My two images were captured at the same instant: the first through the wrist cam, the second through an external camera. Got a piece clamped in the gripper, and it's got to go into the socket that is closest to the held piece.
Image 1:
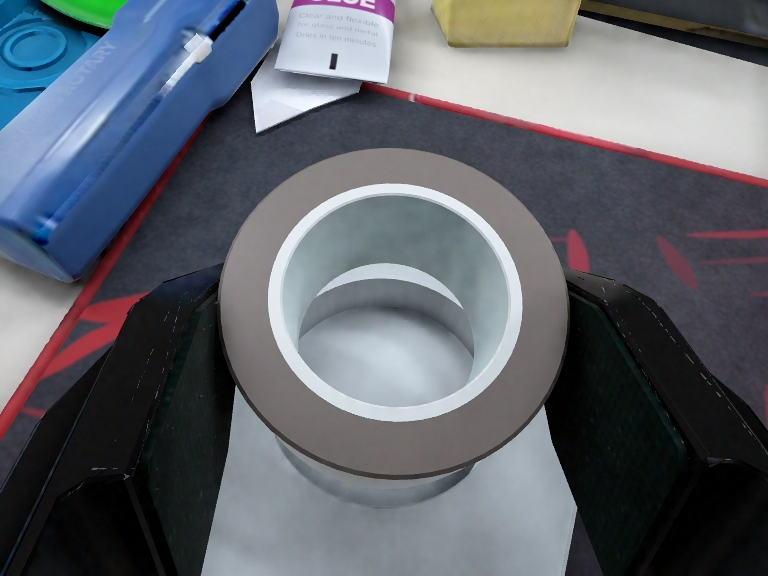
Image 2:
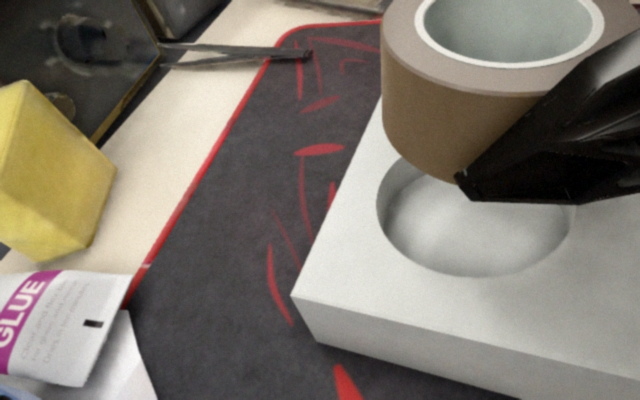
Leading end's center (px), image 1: [386, 343]
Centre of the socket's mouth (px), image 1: [384, 381]
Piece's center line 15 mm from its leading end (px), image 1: [392, 315]
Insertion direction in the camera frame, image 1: [-0.05, 0.49, 0.87]
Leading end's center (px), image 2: [486, 115]
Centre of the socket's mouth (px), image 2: [469, 195]
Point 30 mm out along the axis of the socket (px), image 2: [468, 115]
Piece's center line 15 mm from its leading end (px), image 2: [496, 60]
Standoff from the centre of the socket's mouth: 29.9 mm
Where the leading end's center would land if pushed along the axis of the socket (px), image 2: [484, 197]
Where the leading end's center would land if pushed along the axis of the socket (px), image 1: [379, 397]
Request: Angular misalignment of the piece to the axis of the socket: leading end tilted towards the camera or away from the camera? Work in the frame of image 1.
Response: Away
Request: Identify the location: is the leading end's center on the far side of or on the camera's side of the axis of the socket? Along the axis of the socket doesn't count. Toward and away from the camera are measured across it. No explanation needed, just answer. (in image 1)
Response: Camera's side
